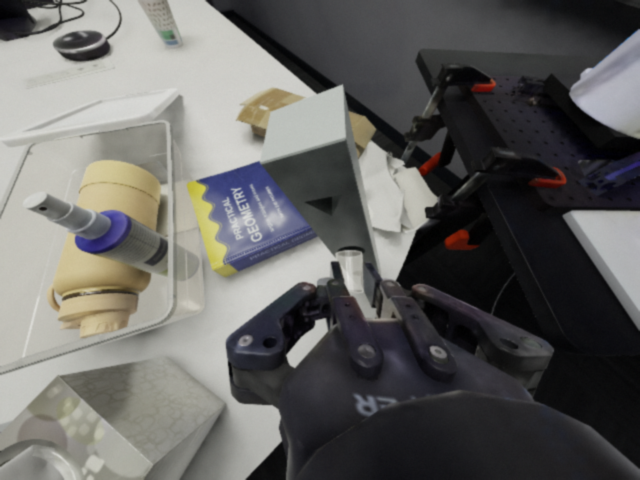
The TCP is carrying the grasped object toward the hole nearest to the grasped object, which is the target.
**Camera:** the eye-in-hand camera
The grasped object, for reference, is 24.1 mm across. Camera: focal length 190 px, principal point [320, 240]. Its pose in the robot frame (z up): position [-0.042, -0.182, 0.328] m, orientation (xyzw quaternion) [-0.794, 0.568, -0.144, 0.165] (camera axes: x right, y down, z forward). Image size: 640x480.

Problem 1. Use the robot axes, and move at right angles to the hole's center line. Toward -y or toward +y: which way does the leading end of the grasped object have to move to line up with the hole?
-y

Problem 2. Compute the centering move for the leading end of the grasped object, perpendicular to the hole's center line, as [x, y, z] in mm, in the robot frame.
[0.6, -2.0, 0.0]

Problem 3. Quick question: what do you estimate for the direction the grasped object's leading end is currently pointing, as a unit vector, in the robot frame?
[0.94, 0.31, 0.10]

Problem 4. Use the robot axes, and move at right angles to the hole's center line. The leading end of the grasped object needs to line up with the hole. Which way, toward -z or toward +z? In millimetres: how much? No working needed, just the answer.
0.0 mm

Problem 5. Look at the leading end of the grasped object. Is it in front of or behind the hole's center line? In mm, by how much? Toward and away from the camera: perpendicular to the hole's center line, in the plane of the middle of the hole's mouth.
Unclear from this view: somewhere between 4.0 mm in front and 7.0 mm behind. A closer look or another angle would help.

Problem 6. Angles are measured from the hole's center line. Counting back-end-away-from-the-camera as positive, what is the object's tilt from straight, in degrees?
6.0 degrees

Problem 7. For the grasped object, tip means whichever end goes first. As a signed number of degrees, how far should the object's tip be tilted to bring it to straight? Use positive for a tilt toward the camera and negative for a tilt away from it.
-6.0°

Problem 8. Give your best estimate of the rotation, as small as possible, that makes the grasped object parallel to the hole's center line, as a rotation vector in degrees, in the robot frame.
[-2, 6, -1]

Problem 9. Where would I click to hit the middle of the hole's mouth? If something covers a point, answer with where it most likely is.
[351, 251]

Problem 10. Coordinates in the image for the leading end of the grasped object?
[348, 253]

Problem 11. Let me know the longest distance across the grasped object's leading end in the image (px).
27

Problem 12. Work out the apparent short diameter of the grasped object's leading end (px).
7

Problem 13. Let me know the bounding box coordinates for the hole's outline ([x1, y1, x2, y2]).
[337, 246, 365, 256]

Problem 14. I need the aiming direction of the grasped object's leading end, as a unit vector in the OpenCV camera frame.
[0.01, -0.94, 0.33]

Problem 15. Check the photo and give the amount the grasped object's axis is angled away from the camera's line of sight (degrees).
74.9

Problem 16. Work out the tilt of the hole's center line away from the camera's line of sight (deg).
68.4

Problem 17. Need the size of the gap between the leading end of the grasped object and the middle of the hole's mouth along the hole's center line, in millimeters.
2.0

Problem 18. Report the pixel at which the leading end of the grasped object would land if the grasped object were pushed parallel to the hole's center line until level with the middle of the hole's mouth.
[348, 251]
